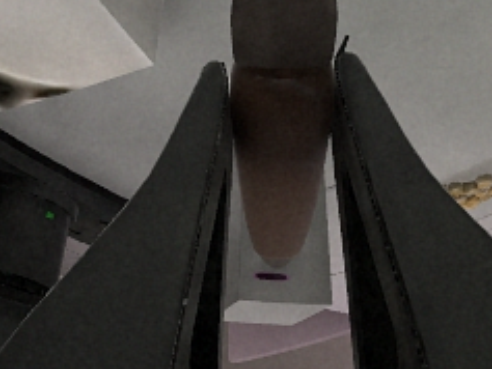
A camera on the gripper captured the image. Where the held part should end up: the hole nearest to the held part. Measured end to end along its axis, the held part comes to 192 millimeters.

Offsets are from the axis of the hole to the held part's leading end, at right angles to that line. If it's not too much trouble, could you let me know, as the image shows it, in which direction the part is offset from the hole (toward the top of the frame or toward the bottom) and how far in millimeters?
Toward the top of the frame, 2.8 mm
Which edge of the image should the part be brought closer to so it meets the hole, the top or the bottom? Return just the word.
bottom
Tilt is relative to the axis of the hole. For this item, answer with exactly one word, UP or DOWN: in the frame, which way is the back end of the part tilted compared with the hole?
DOWN
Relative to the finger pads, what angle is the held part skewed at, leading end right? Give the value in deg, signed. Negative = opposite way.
-1
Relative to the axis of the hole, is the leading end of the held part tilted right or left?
right
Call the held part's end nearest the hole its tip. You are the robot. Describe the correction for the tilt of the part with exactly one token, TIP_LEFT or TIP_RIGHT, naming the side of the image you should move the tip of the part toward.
TIP_LEFT
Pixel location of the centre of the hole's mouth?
(271, 276)
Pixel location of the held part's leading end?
(277, 267)
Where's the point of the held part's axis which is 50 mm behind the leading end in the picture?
(278, 241)
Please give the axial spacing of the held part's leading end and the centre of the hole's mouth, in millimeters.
5.1 mm
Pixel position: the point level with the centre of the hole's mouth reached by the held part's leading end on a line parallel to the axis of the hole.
(273, 270)
